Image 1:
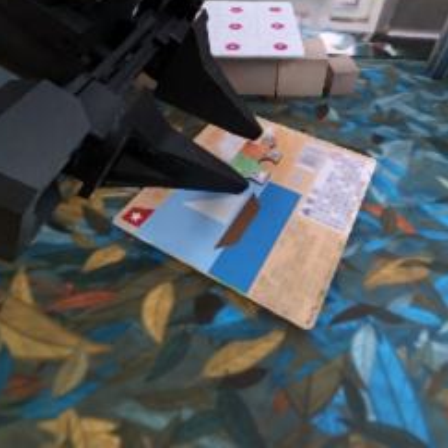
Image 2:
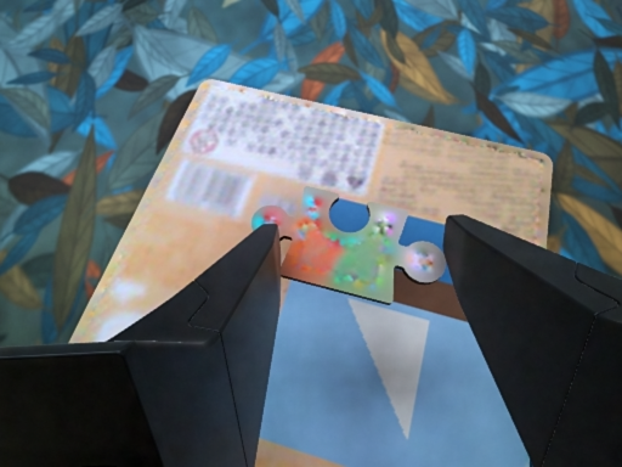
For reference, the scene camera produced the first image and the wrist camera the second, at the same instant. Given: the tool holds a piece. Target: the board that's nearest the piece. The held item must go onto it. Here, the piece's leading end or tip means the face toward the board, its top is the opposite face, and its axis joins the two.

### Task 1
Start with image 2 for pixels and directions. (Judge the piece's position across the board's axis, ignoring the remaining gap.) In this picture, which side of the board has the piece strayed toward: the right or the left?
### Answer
It has strayed toward the right.
